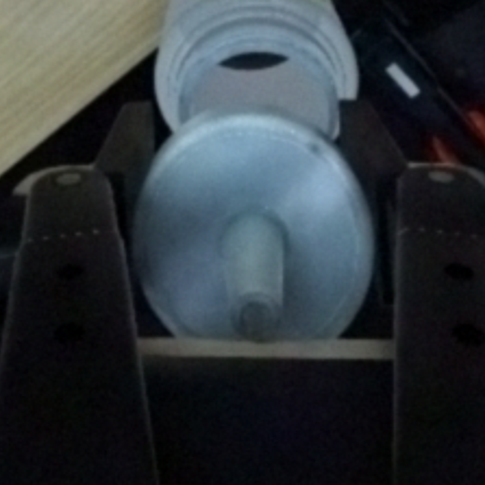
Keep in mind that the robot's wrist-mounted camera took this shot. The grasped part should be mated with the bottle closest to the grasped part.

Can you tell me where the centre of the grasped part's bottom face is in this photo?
(250, 216)
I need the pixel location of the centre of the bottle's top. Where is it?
(258, 116)
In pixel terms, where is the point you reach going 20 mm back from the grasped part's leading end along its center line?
(253, 268)
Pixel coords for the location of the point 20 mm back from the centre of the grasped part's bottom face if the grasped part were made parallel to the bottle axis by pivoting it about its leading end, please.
(256, 313)
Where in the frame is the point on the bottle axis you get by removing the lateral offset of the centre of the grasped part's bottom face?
(267, 195)
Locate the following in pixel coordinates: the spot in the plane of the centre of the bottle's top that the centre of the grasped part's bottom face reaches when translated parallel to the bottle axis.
(245, 134)
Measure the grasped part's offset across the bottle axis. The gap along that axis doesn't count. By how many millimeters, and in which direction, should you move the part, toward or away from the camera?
4.3 mm toward the camera
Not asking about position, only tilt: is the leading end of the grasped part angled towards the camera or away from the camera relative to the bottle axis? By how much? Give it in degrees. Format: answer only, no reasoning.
20° away
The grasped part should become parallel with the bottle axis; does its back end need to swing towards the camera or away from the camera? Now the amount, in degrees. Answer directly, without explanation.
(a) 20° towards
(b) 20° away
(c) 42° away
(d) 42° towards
b
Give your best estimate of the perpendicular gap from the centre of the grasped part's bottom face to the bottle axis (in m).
0.0053
